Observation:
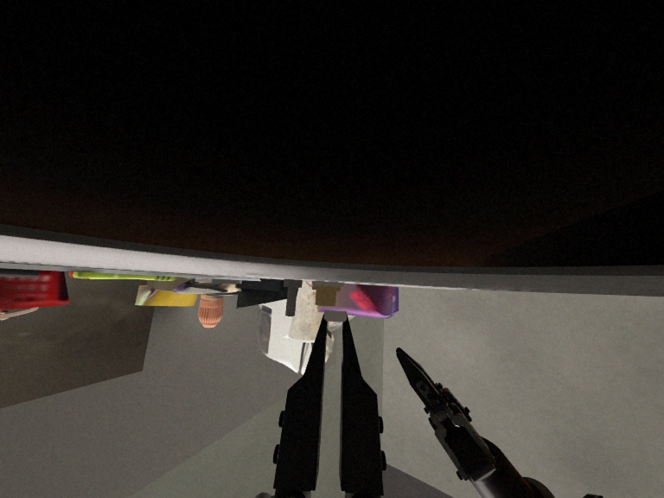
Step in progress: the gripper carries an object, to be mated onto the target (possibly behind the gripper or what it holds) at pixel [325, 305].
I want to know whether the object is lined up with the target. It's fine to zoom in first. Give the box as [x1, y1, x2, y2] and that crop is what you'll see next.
[270, 250, 370, 350]
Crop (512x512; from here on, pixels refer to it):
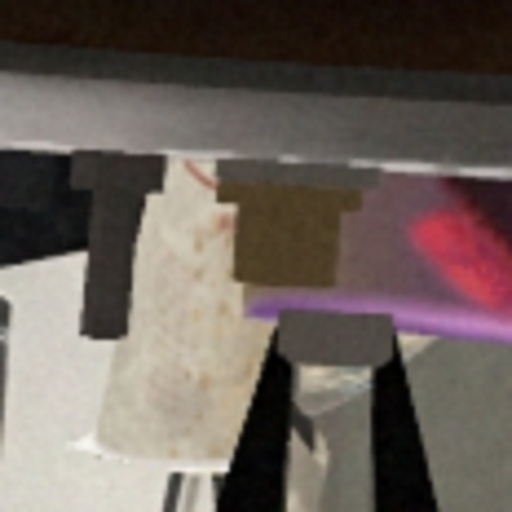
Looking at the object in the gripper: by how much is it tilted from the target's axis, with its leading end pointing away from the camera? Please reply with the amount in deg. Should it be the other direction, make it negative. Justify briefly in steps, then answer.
Leading end at (335, 312)
10 mm back along its center line: (331, 418)
If it were straight, that would be at (330, 416)
The difference has a component of 3.4 px nearer to the camera
At about 2.33 px/mm, that's 3.4 / 2.33 = 1.5 mm
Its back end leans asin(1.5 / 10) = 9° that way, so its leading end points further from the camera
Answer: 9
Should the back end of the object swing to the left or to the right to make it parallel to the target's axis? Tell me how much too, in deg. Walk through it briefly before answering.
Leading end at (335, 312)
10 mm back along its center line: (331, 418)
If it were straight, that would be at (330, 416)
The difference has a component of 1.1 px to the right
At about 10.12 px/mm, that's 1.1 / 10.12 = 0.1 mm
Its back end leans asin(0.1 / 10) = 1° that way, so its leading end points to the left
Answer: left, 1°
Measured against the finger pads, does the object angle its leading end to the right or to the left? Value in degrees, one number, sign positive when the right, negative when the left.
0
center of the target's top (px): (284, 282)
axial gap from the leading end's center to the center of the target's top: 3.5 mm
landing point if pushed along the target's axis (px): (337, 276)
